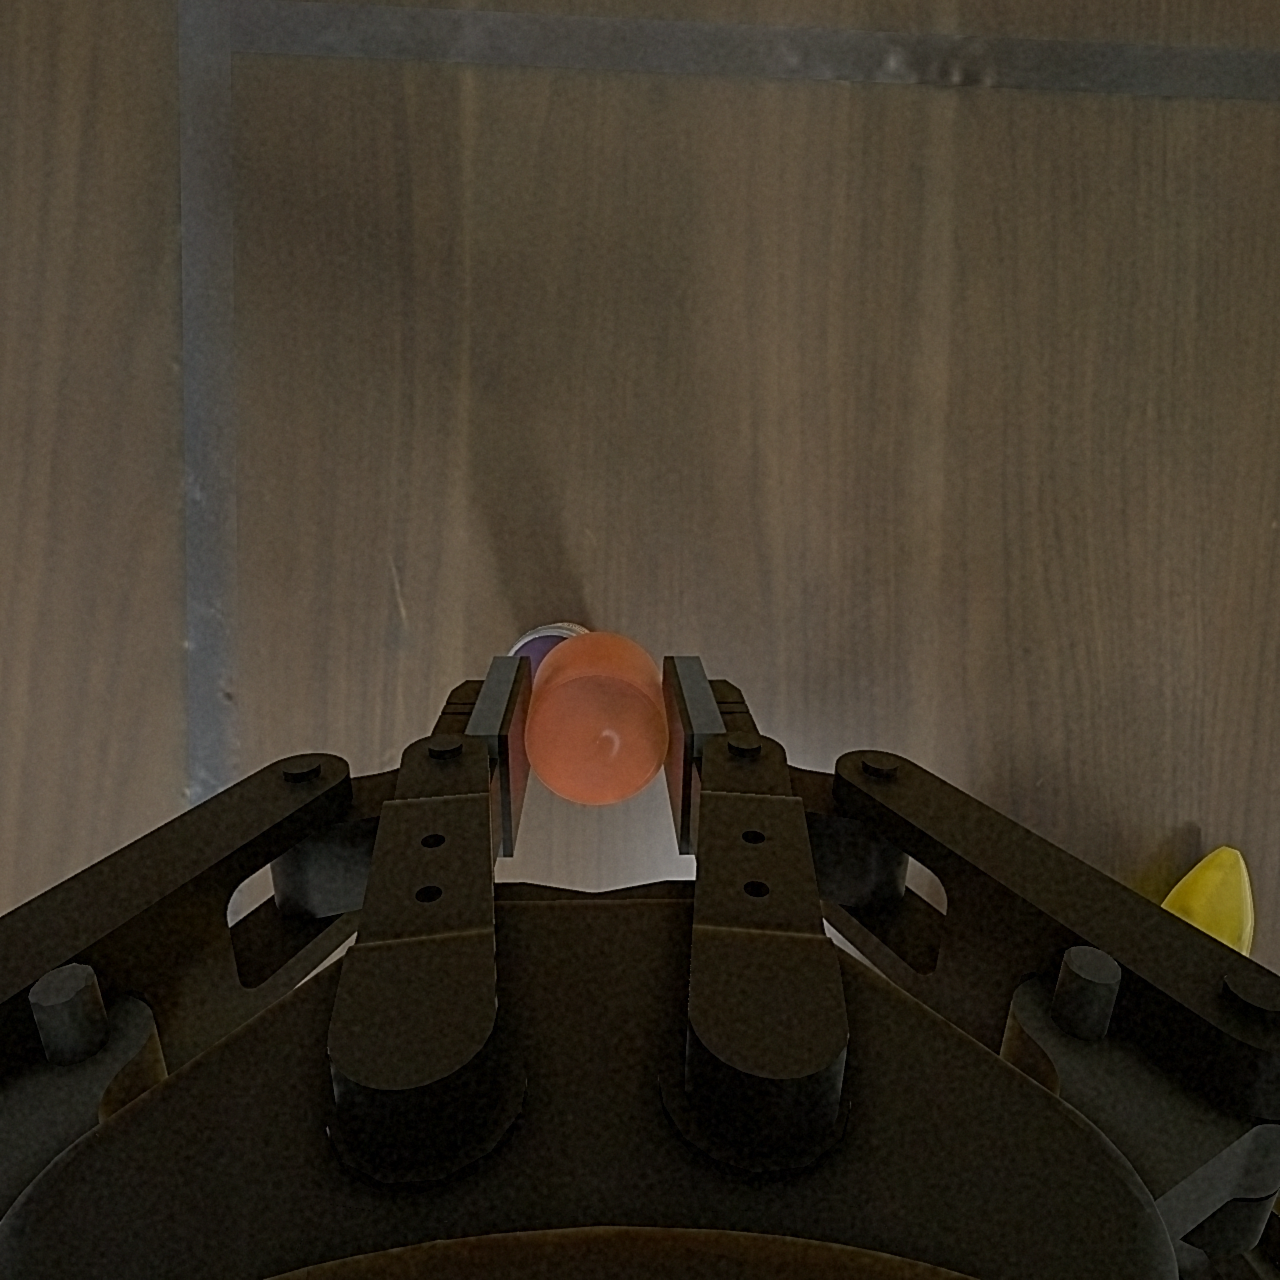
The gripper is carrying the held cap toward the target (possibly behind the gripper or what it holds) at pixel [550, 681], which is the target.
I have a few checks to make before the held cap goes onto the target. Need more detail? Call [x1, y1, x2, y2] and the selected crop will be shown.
[450, 520, 790, 860]
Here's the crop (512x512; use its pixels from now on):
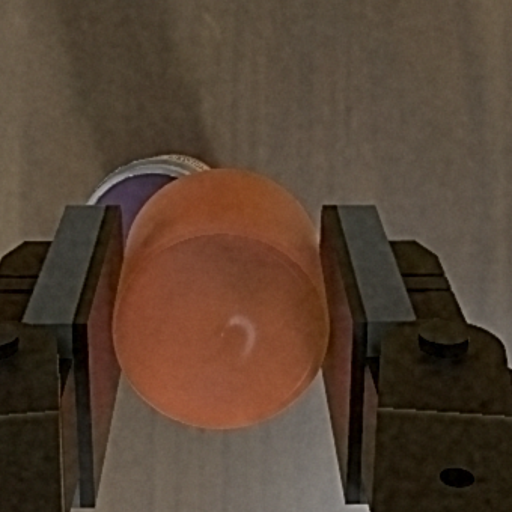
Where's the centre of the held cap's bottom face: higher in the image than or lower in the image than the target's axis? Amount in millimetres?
Lower, 0.3 mm
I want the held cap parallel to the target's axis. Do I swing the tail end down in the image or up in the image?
Up
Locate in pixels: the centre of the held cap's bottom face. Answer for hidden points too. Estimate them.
(222, 261)
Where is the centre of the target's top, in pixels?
(151, 242)
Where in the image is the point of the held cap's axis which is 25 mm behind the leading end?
(221, 335)
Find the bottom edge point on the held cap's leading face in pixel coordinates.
(223, 351)
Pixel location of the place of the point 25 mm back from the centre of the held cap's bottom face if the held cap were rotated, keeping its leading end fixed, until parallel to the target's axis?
(222, 282)
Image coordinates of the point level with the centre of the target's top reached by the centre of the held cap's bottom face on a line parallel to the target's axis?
(222, 244)
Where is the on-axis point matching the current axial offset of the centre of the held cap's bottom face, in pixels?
(139, 260)
